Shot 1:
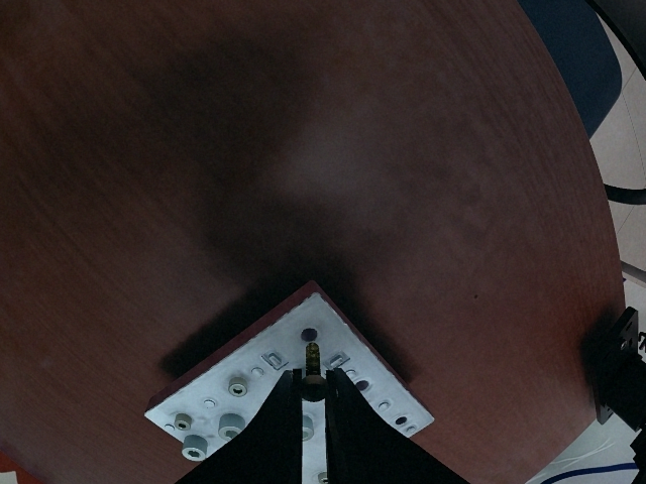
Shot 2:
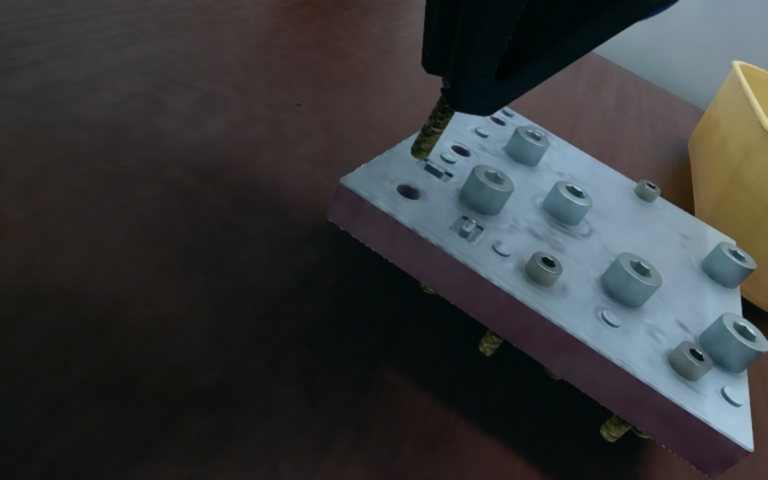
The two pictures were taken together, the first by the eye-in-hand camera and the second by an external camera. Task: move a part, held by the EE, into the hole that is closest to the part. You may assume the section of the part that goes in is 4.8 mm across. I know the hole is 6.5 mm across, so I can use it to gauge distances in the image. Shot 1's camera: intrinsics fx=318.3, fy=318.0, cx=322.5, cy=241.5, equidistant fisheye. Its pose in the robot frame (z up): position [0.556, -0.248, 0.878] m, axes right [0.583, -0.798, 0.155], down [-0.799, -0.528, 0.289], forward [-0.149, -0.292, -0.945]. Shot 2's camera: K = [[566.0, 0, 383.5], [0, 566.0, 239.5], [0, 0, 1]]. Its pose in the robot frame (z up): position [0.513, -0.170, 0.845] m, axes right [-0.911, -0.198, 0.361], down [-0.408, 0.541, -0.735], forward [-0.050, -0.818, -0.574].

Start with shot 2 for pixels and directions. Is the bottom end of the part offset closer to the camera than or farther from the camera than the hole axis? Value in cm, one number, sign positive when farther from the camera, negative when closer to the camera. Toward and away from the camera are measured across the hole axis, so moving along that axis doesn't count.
-0.2

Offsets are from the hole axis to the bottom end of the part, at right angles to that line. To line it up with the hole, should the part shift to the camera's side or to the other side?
the other side

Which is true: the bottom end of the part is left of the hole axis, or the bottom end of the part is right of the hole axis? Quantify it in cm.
0.2 cm left

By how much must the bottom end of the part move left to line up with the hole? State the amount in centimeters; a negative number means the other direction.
-0.2

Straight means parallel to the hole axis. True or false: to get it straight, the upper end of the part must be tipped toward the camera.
False
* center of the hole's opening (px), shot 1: (309, 335)
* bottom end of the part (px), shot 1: (312, 346)
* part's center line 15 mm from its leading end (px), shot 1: (313, 373)
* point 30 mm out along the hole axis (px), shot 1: (320, 385)
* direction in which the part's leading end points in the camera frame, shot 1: [-0.05, -0.30, 0.95]
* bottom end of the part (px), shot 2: (417, 155)
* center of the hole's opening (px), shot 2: (408, 191)
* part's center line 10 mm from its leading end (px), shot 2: (436, 123)
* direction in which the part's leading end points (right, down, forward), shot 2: [-0.41, 0.66, 0.63]
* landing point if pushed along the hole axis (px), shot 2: (400, 191)
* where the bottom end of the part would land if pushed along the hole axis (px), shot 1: (308, 329)

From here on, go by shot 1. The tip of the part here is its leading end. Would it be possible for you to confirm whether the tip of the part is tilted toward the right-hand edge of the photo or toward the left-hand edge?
It is tilted toward the right-hand edge.

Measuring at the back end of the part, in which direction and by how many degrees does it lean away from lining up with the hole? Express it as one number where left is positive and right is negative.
+6.3°
